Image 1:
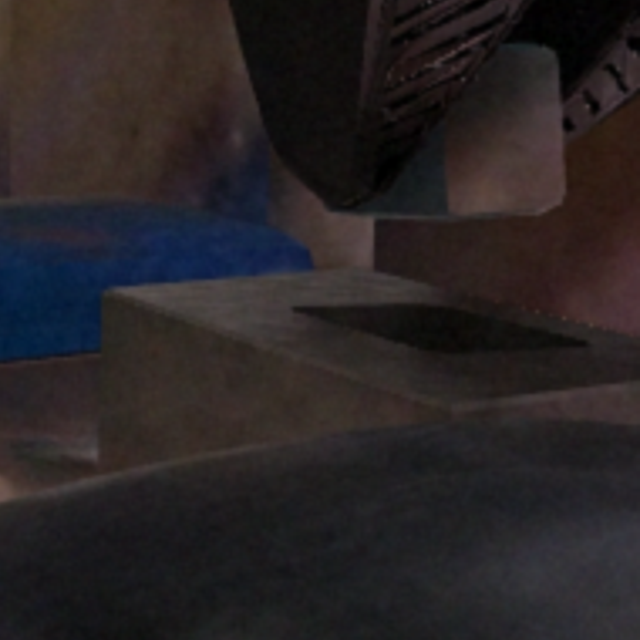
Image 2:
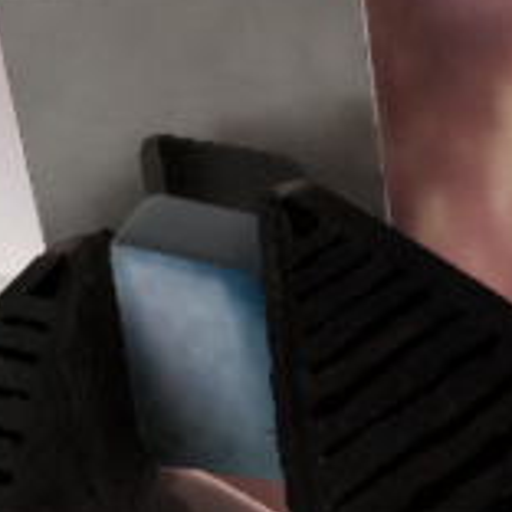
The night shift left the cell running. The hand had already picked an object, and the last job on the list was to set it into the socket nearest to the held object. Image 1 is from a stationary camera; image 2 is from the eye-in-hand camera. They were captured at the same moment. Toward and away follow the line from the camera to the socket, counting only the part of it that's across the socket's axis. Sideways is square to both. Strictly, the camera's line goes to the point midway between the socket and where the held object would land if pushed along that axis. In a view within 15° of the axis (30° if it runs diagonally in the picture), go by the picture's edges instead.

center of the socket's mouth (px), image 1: (433,325)
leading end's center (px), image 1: (438,215)
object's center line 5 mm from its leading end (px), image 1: (435,163)
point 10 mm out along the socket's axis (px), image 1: (437,224)
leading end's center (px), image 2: (230,297)
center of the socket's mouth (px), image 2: (241,248)
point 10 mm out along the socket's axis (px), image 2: (231,292)
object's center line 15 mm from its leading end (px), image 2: (204,363)
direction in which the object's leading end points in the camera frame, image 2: [0.15, -0.20, 0.97]
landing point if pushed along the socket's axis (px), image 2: (241,248)
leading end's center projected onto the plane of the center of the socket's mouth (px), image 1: (433,325)
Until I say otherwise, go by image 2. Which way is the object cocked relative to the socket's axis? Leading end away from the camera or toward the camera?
away
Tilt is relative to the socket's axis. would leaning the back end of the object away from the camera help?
yes
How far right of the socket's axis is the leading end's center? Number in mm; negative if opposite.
0.0
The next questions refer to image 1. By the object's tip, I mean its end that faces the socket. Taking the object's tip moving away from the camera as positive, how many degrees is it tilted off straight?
-4°
